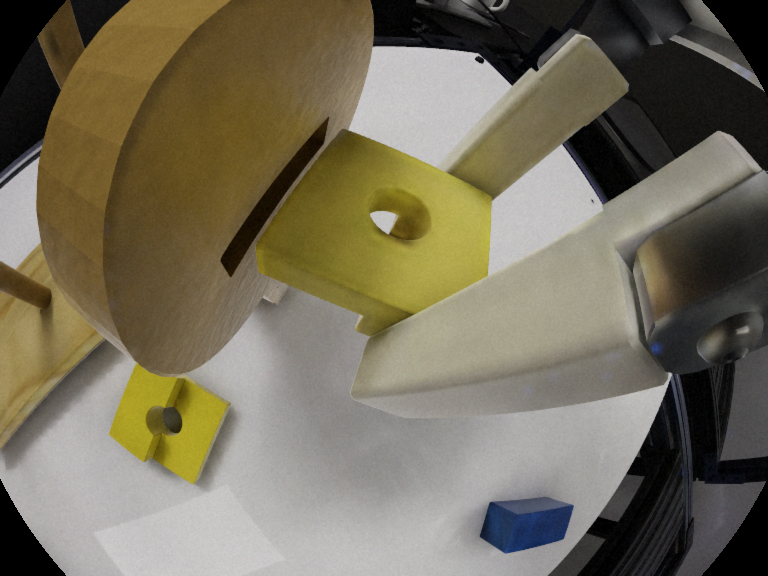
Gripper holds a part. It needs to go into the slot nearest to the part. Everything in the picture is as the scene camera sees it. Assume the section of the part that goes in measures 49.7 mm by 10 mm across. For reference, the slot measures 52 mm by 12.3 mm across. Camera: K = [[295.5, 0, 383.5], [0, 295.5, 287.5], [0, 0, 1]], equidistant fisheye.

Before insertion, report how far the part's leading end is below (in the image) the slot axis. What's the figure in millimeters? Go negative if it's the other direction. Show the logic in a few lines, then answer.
Leading end at (303, 186), slot at (280, 187)
Gap along the axis ≈ 5.8 mm
Pushed straight in, it lands at (284, 177)
Its miss has a component of 10.0 px up in the image
Scale that way ≈ 3.82 px/mm
Offset = 10.0 / 3.82 = 2.6 mm
=> -2.6
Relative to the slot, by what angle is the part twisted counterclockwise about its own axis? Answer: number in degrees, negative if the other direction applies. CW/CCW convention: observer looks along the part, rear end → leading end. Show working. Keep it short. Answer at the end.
Across its leading end, its midline runs from (255, 260) to (339, 140)
Matched to the slot, that would run from (257, 268) to (341, 130)
So it's rolled about 9° clockwise
=> -9
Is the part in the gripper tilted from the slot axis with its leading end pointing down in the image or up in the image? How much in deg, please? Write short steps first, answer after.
Leading end at (303, 186)
50 mm back along its center line: (477, 262)
If it were straight, that would be at (471, 272)
The difference has a component of 11.5 px up in the image
At about 3.66 px/mm, that's 11.5 / 3.66 = 3.1 mm
Its rear end leans asin(3.1 / 50) = 4° that way, so its leading end points down in the image
=> Down, 4°
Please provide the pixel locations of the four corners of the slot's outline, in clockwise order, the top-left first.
(329, 115), (324, 143), (230, 278), (219, 259)
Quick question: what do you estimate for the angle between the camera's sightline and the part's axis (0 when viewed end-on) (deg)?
75°
